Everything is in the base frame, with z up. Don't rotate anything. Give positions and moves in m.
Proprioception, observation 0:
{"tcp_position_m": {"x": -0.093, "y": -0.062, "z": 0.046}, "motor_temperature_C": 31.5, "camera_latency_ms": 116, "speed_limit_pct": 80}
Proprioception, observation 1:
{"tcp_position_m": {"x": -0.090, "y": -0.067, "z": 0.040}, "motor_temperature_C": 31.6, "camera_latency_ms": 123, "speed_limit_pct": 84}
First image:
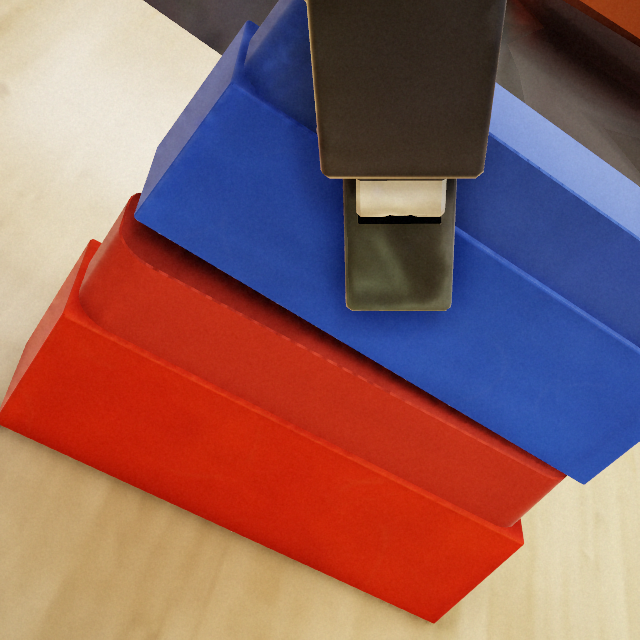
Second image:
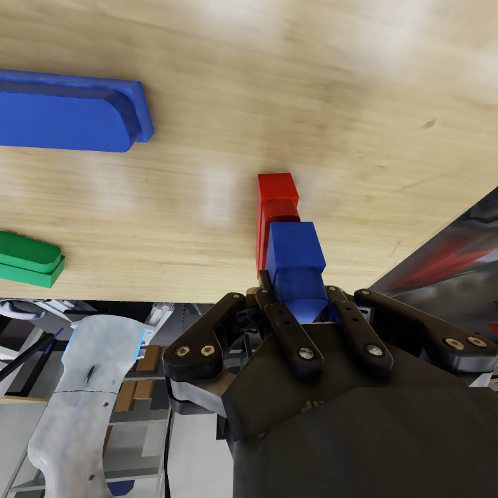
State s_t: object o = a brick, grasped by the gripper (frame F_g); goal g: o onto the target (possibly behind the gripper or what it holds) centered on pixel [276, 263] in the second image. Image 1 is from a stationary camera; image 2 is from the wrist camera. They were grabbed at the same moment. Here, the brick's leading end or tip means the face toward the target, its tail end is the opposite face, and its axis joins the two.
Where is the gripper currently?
{"x": -0.090, "y": -0.067, "z": 0.040}

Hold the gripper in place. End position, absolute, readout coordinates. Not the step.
{"x": -0.090, "y": -0.067, "z": 0.040}
